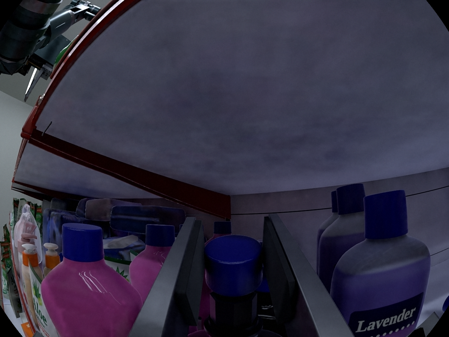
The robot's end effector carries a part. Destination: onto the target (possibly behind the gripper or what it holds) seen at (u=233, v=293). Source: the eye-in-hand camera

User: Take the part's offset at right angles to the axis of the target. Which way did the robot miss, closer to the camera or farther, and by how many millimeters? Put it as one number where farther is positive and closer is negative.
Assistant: +4.2 mm

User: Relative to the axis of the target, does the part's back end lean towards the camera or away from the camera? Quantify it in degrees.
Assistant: towards, 21°
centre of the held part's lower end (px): [233, 277]
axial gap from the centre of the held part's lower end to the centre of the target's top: 7.6 mm
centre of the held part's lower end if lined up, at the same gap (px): [233, 280]
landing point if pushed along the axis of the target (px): [233, 290]
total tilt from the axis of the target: 21°
